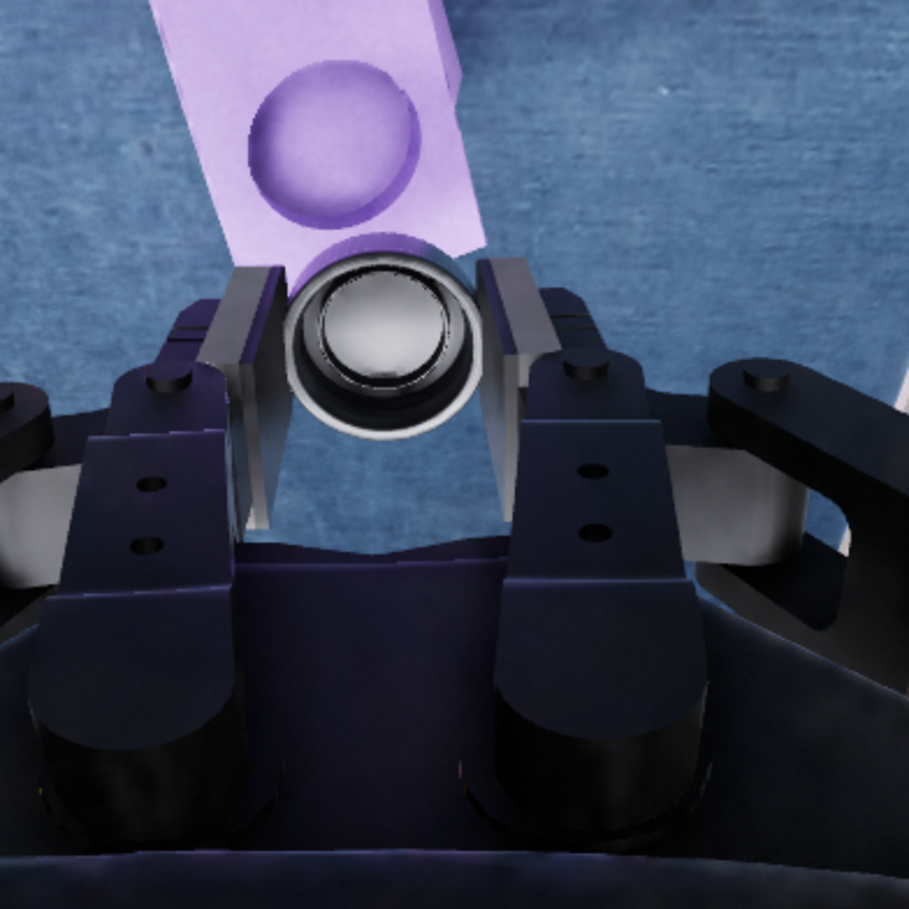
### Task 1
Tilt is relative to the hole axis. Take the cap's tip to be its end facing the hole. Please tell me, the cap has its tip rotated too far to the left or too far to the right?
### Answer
Too far to the right.
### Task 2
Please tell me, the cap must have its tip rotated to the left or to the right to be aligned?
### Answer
To the left.
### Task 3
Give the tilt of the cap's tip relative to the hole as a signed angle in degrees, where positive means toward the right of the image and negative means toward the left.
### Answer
+16°
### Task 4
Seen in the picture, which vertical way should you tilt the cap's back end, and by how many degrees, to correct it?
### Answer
Down, 5°
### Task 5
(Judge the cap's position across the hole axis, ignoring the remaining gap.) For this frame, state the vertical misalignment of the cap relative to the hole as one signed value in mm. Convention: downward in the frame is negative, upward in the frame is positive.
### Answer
-17.9 mm
